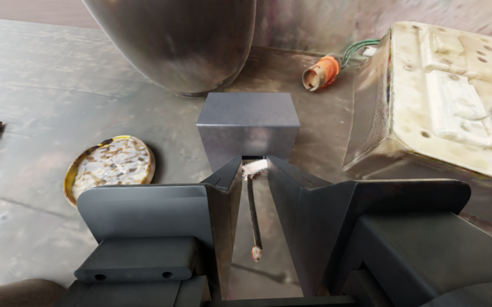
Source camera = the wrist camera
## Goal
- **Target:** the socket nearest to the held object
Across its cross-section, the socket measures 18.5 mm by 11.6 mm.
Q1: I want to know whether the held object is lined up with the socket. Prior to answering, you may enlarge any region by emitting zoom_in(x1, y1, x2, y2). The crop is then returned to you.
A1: zoom_in(160, 90, 340, 270)
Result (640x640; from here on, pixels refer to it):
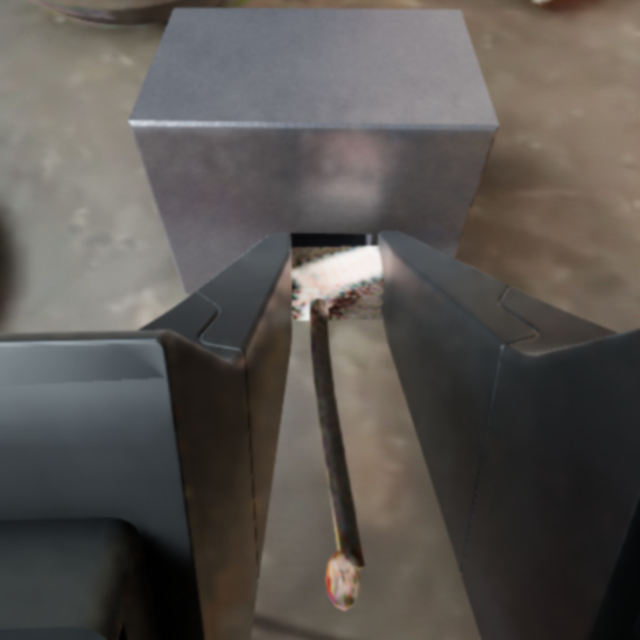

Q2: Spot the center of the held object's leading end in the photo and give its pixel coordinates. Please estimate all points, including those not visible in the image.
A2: (335, 264)

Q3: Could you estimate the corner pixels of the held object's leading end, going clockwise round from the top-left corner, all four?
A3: (290, 246), (380, 244), (378, 280), (294, 281)

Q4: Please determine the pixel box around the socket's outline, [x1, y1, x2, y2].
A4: [286, 232, 372, 266]

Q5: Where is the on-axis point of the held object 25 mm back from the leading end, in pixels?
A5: (338, 373)

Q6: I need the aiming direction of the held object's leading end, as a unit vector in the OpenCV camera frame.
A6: [0.02, -0.70, 0.72]

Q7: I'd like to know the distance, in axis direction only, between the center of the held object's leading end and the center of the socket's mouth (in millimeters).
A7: 8.7 mm

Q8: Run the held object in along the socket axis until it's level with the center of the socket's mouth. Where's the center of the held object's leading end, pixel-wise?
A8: (335, 231)

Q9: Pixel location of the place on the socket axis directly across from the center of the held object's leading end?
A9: (328, 281)

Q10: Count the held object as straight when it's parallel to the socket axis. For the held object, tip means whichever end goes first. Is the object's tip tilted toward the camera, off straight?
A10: No.

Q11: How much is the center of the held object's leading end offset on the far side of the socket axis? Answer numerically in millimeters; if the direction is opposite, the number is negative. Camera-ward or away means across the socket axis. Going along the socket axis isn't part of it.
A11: -6.4

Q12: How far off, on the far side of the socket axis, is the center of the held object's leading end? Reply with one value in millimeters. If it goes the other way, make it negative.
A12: -6.4

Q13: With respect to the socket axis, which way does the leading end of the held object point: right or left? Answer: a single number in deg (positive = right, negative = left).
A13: -1

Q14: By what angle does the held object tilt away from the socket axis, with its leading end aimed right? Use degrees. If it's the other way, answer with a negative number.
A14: -1

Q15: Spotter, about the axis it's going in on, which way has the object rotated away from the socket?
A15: Counterclockwise

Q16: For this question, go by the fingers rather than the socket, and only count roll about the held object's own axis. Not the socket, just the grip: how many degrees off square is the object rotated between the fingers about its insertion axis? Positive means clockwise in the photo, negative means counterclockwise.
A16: -3°

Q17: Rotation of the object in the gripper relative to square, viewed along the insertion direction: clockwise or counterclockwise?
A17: Counterclockwise
